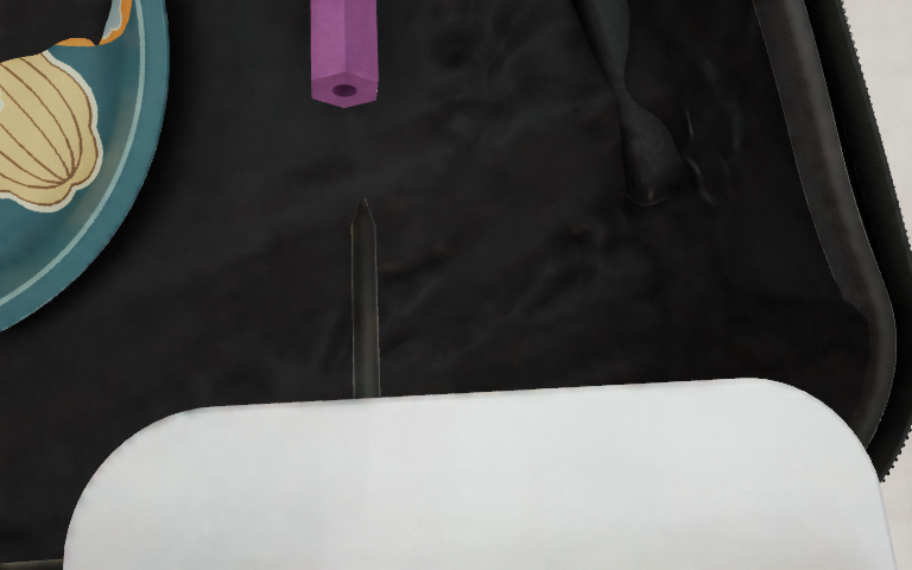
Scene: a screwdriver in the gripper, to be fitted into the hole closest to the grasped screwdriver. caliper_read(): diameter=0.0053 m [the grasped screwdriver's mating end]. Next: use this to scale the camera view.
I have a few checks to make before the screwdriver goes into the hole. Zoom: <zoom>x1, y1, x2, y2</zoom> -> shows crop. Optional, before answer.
<zoom>170, 0, 510, 340</zoom>
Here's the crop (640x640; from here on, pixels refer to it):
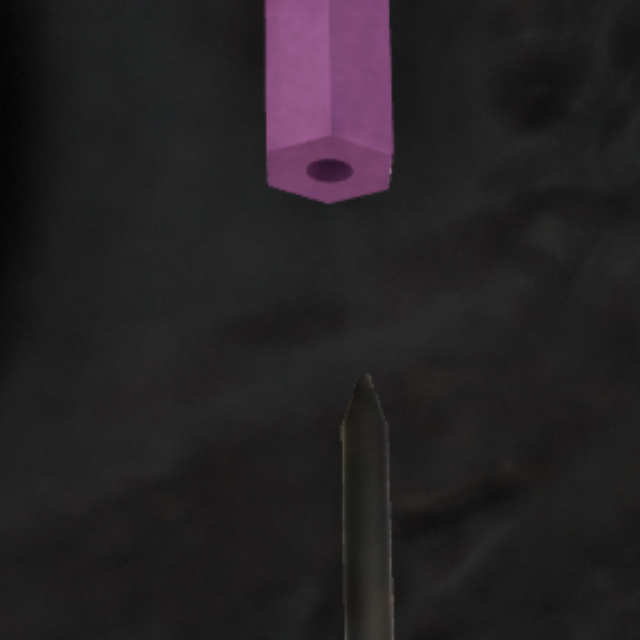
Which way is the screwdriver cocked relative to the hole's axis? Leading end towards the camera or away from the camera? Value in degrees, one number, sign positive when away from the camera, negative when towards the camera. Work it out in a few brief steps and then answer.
If it were straight, the screwdriver would be seen about 69° from end-on
It's seen about 59° from end-on
Its rear end leans 69 - 59 = 10° towards the camera, so its leading end points away from the camera
Final answer: 10
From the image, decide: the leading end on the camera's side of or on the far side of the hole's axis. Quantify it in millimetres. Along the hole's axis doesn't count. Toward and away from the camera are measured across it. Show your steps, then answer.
Leading end at x=363, y=376, hole at x=329, y=171
Gap along the axis ≈ 32.4 mm
Pushed straight in, it lands at x=358, y=132
Its miss has a component of 39.1 px towards the camera
Scale that way ≈ 3.94 px/mm
Offset = 39.1 / 3.94 = 9.9 mm
Final answer: camera's side, 9.9 mm
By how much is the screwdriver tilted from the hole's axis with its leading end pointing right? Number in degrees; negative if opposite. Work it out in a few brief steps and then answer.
Leading end at x=363, y=376
30 mm back along its center line: x=368, y=608
If it were straight, that would be at x=369, y=622
The difference has a component of 1.0 px left
At about 8.93 px/mm, that's 1.0 / 8.93 = 0.1 mm
Its rear end leans asin(0.1 / 30) = 0° that way
Final answer: 0
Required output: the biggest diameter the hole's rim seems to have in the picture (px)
47 px
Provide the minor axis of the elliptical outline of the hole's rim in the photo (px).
23 px
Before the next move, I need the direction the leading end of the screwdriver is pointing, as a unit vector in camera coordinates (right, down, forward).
[-0.07, -0.91, 0.42]
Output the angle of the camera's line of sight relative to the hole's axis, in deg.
62 degrees
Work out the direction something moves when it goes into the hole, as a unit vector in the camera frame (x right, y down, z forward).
[-0.05, -0.97, 0.24]
